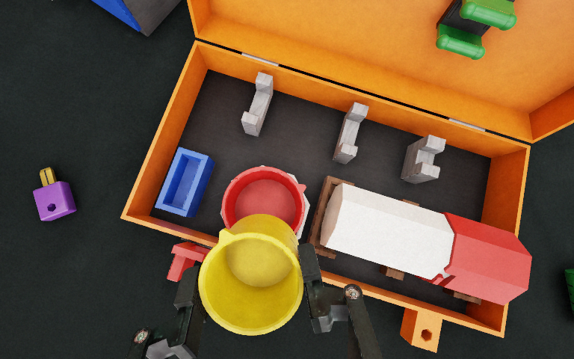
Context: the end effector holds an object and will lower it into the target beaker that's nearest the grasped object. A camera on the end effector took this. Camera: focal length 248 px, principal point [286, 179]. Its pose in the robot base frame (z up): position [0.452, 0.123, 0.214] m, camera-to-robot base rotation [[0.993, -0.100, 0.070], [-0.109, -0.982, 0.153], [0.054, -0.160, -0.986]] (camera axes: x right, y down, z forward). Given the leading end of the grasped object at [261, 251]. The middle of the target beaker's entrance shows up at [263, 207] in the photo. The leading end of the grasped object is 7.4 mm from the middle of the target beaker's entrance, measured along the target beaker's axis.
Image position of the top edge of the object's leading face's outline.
[260, 213]

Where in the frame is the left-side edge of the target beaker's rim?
[225, 206]

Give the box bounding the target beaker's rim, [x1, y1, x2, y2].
[225, 170, 301, 246]

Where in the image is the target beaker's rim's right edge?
[301, 207]

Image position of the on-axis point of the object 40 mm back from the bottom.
[251, 281]

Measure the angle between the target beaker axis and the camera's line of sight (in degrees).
4°

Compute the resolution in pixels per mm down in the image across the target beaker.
1.5

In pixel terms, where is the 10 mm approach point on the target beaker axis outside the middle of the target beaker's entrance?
[263, 206]

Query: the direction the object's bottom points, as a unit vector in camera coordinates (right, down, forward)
[0.00, -0.06, 1.00]

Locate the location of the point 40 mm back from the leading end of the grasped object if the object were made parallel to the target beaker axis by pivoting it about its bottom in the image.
[256, 262]

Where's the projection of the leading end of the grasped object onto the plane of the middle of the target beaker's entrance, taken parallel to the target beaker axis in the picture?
[261, 250]

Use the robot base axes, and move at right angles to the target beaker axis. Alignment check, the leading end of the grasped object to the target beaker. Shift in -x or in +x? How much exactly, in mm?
+x, 3.9 mm

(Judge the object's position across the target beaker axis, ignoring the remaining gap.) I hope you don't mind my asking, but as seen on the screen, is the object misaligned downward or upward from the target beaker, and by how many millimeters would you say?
Downward, 28.1 mm

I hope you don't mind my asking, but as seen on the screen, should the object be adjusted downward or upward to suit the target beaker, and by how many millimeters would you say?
Upward, 28.1 mm

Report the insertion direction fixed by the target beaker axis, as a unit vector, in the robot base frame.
[0.00, 0.00, -1.00]

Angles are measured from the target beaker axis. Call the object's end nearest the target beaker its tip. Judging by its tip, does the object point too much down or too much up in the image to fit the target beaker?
up

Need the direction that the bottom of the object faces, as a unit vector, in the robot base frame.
[0.08, 0.21, -0.97]

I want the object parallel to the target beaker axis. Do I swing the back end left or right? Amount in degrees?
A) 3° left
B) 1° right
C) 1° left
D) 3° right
D

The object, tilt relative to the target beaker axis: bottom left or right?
Right
